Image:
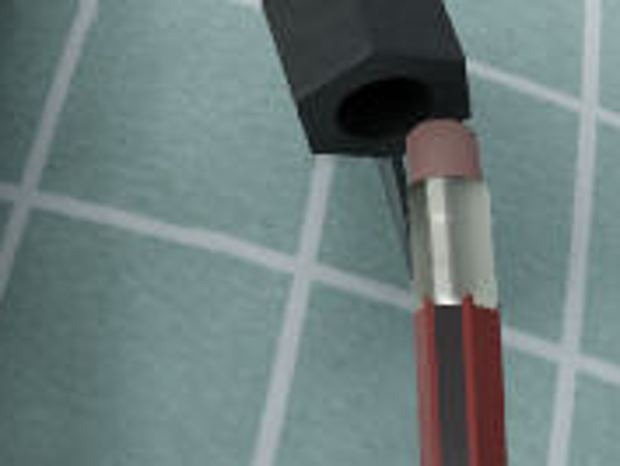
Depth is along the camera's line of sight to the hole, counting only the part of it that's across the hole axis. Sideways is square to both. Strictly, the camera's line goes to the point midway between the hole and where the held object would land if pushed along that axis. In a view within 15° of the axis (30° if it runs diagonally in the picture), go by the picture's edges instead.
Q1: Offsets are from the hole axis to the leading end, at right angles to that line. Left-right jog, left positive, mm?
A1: 4.3 mm
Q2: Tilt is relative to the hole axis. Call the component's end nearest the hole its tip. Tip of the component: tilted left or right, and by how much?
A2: Right by 13°
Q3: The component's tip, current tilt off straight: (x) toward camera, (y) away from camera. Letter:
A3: x
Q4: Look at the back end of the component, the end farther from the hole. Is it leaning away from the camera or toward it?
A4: Away
